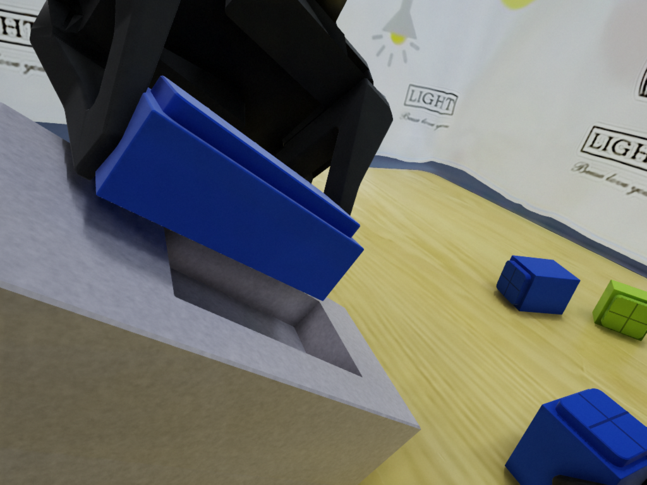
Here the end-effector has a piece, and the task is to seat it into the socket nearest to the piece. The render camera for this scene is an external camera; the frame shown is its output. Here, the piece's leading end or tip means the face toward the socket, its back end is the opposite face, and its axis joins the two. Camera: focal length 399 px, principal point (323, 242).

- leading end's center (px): (217, 229)
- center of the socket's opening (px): (269, 299)
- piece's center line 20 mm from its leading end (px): (262, 169)
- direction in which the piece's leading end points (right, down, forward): [-0.61, 0.78, 0.13]
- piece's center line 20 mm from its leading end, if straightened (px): (267, 174)
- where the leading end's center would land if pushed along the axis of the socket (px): (199, 250)
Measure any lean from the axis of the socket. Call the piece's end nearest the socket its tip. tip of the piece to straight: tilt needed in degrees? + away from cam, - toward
+2°
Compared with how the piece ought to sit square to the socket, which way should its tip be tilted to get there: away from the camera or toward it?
Away from the camera
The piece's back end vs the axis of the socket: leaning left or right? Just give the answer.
left
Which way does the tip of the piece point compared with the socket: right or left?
Right
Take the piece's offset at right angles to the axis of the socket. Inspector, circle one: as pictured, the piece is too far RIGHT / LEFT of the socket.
Left
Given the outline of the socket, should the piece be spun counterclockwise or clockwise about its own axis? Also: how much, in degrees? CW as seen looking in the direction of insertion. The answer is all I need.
clockwise, 1°
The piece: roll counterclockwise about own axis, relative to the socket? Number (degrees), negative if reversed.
1
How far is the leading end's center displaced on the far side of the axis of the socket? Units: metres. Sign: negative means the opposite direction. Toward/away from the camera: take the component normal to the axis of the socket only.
-0.0073
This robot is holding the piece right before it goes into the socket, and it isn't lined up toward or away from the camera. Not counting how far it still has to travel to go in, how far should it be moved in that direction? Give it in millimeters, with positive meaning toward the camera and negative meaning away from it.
-7.3 mm
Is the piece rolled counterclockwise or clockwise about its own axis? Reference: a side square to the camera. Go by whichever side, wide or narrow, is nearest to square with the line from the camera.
counterclockwise
